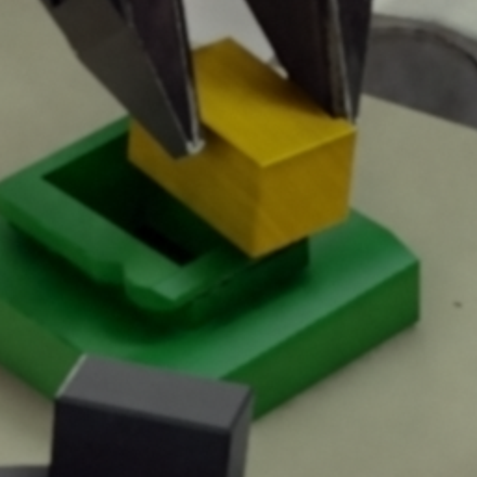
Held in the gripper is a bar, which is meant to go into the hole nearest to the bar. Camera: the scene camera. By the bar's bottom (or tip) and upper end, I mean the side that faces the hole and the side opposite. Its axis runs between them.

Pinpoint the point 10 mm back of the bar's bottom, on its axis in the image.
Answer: (242, 125)
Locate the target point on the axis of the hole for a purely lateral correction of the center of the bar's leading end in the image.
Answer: (160, 182)
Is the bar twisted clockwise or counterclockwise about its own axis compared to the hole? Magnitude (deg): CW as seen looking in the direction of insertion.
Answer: Clockwise, 4°
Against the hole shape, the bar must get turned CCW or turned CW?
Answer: CCW
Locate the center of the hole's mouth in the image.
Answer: (160, 193)
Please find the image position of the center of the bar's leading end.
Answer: (236, 191)
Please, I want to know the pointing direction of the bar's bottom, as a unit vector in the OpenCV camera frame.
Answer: [-0.09, 0.82, 0.56]
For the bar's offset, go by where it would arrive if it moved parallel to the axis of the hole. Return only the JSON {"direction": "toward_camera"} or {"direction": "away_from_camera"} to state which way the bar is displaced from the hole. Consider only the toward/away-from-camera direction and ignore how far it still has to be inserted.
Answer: {"direction": "toward_camera"}
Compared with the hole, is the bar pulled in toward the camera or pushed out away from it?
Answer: Pulled in
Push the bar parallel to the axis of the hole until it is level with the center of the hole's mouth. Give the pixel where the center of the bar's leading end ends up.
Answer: (237, 202)
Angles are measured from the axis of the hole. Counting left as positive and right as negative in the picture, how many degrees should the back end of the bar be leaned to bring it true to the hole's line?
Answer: 6°
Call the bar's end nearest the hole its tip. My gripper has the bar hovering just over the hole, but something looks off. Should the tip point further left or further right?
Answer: Further right.
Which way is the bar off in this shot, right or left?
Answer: It's off to the right.
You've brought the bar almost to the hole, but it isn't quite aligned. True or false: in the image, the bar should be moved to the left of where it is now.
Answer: True
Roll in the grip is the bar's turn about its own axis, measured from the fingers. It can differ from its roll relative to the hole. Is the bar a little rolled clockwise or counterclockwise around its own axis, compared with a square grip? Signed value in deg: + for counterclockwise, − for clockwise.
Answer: 9
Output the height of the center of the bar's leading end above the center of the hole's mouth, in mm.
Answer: 1.7 mm
